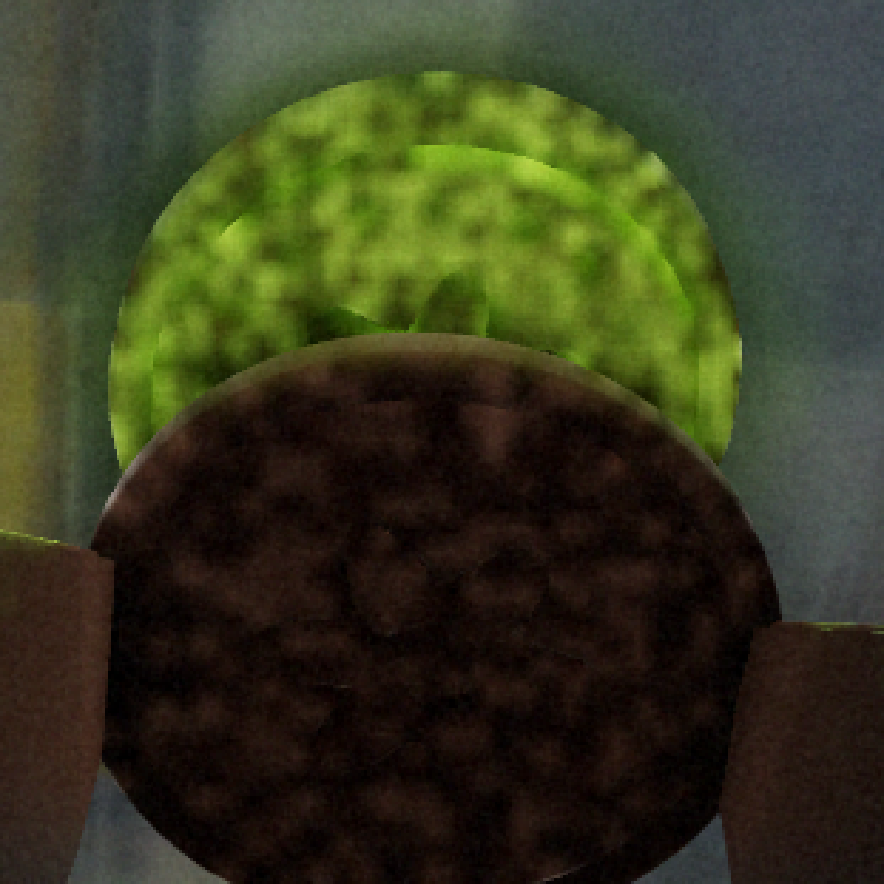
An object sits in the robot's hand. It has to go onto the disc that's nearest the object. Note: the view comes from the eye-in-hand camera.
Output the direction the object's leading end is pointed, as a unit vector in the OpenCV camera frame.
[-0.02, -0.34, 0.94]
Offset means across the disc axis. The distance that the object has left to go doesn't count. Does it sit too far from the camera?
Yes.
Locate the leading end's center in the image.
[428, 623]
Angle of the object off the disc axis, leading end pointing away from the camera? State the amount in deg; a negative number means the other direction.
12
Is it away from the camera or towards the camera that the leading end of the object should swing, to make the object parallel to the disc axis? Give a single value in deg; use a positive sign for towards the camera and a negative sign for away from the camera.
12
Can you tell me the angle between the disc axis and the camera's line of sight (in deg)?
34
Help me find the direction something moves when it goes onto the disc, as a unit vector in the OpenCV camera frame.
[-0.02, -0.52, 0.85]
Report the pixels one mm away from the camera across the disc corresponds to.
11.9
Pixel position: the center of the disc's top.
[420, 413]
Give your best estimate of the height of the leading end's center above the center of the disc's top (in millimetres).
8
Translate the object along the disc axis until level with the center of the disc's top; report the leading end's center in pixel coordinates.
[425, 553]
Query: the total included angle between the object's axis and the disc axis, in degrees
12
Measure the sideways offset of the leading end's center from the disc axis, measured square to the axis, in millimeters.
12
